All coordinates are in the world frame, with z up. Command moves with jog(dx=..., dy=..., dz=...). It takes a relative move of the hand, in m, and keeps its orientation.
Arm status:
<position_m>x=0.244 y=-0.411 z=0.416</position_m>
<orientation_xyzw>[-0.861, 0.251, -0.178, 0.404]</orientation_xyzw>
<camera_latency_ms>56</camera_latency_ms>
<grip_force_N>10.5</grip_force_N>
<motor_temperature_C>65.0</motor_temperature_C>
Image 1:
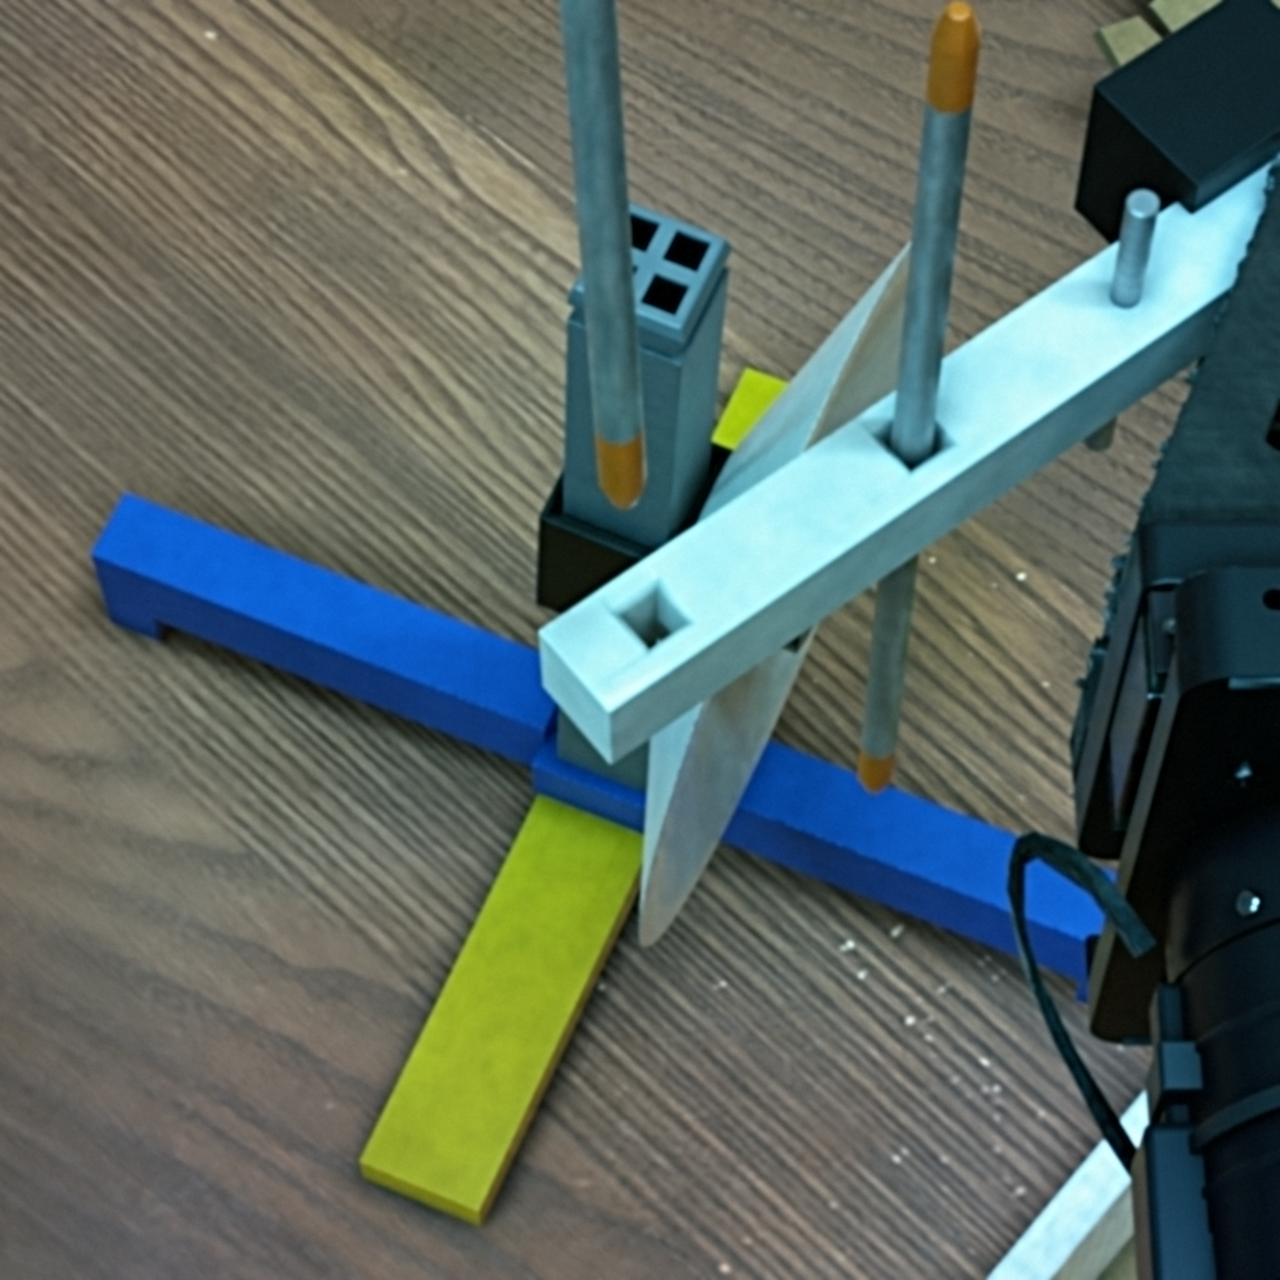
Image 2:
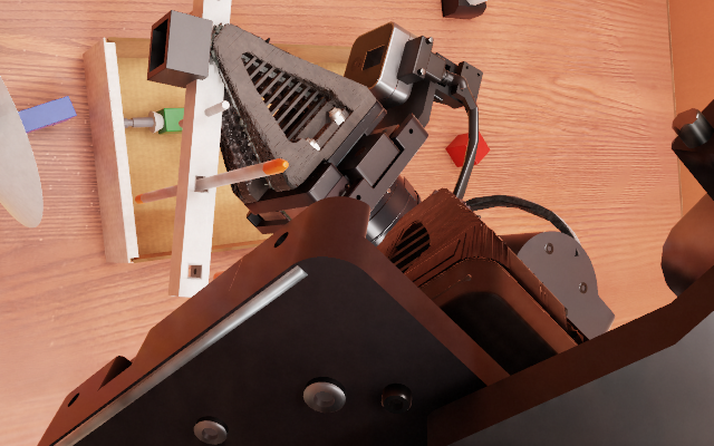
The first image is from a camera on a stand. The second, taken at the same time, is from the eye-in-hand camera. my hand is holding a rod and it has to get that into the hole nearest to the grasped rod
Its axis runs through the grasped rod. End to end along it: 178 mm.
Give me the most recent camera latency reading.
56 ms
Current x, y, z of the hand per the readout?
x=0.244 y=-0.411 z=0.416
